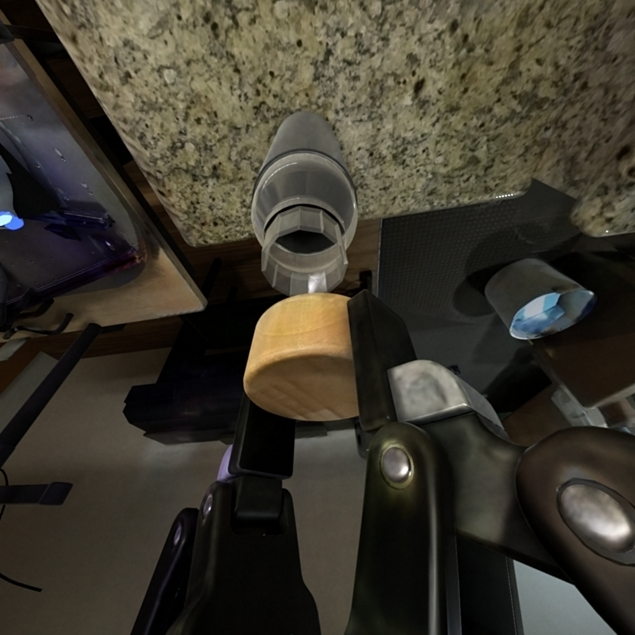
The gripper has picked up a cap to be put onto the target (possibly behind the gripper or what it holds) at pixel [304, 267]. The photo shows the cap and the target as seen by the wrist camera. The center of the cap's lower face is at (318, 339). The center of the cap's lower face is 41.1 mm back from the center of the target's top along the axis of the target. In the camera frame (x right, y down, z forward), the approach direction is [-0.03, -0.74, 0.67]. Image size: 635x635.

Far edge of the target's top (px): (305, 299)
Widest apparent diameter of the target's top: 86 px
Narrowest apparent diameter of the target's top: 72 px
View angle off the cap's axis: 52 deg
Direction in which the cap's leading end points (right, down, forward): [0.00, -0.72, 0.69]
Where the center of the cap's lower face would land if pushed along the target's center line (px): (316, 275)
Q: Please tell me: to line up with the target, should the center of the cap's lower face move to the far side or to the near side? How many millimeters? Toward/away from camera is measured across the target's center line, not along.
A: 5.3 mm to the near side
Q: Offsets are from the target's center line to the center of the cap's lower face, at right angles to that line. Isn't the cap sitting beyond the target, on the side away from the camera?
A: Yes
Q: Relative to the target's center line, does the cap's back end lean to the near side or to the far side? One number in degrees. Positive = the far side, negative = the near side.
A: -1
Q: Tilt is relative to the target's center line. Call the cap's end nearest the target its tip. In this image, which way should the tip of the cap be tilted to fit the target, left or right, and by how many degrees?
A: Left, 2 degrees
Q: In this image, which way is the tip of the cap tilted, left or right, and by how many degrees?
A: Right, 2 degrees
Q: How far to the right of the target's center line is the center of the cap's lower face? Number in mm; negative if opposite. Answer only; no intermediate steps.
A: 6.0
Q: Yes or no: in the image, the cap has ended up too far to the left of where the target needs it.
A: No
